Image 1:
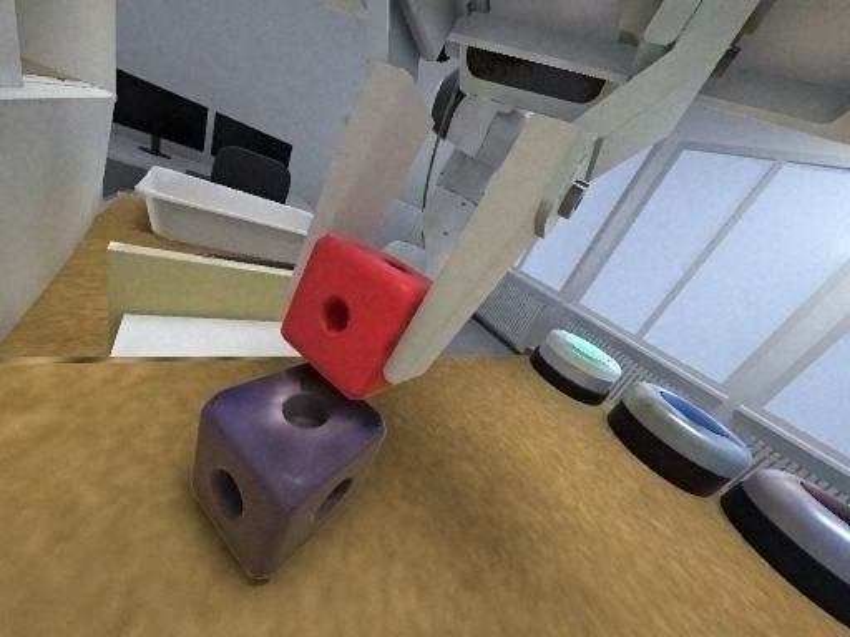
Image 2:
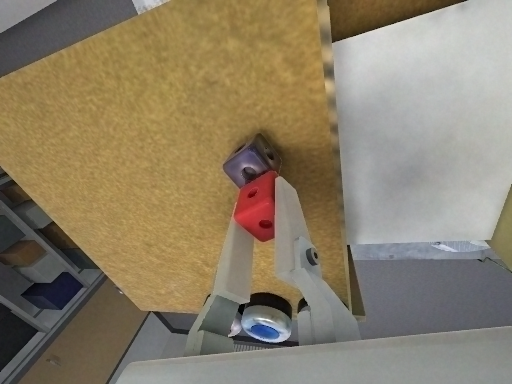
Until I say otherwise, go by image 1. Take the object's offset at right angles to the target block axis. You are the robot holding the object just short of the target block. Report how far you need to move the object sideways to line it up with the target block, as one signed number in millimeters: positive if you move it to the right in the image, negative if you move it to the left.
-6 mm

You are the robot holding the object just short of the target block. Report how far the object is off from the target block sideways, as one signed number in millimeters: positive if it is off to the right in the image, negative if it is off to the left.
+6 mm

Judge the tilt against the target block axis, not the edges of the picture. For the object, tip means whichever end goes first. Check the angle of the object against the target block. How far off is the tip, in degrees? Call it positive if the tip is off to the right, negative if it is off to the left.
-5°

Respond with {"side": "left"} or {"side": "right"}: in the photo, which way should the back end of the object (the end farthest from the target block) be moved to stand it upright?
{"side": "left"}

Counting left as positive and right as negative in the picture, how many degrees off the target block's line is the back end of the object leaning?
-5°

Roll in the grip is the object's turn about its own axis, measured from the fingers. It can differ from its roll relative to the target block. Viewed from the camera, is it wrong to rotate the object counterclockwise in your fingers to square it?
No

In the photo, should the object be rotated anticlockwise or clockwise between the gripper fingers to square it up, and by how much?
It should be rotated 2° anticlockwise between the fingers.

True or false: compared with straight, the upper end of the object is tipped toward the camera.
False

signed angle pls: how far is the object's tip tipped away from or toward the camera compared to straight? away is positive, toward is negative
-7°

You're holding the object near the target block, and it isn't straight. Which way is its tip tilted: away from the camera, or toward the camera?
toward

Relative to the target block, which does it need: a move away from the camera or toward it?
toward

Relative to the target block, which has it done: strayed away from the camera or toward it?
away

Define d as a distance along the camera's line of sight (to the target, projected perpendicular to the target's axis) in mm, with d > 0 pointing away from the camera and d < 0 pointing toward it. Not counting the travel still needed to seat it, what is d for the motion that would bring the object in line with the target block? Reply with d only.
-19
